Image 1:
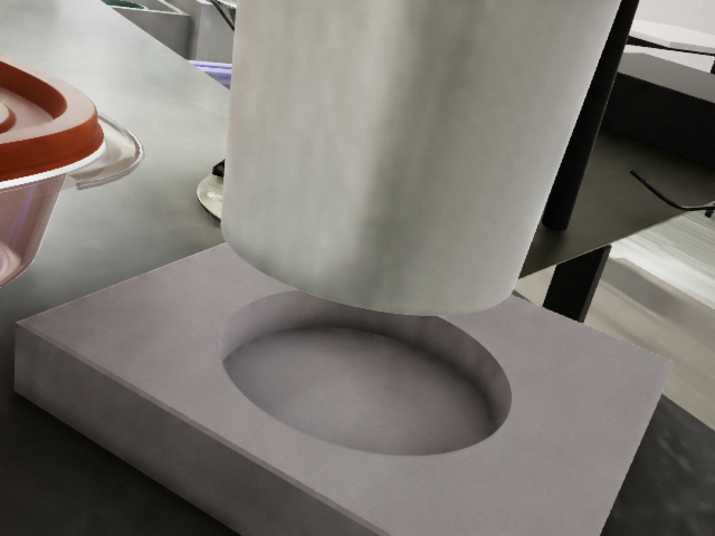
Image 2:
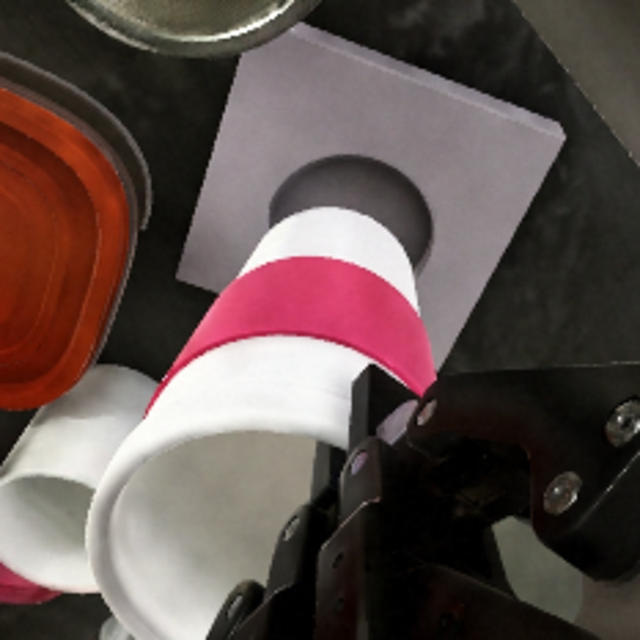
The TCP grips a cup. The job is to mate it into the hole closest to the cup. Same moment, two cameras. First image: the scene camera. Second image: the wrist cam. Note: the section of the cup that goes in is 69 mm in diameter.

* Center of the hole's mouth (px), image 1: (367, 359)
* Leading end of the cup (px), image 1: (367, 253)
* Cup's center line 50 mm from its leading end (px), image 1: (416, 29)
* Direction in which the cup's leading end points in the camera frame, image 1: [-0.20, 0.92, 0.35]
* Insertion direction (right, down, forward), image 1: [-0.20, 0.89, 0.41]
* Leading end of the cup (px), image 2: (330, 284)
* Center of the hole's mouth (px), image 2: (348, 236)
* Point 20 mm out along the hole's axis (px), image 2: (345, 256)
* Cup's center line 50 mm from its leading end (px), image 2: (318, 343)
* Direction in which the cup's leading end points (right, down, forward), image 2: [0.11, -0.45, 0.88]
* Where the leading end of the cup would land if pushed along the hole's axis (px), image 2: (336, 250)
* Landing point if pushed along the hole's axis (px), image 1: (342, 367)
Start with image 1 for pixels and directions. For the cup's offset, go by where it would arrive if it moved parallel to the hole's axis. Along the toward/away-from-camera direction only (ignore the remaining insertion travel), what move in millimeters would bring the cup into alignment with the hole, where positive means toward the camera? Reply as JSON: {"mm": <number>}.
{"mm": -6.8}
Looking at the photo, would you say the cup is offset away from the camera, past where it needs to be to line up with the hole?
No
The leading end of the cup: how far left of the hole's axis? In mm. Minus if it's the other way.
+5.7
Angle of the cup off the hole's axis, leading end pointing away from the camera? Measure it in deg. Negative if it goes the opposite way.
-4
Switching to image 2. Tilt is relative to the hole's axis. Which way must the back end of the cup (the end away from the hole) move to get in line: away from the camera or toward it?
Away from the camera
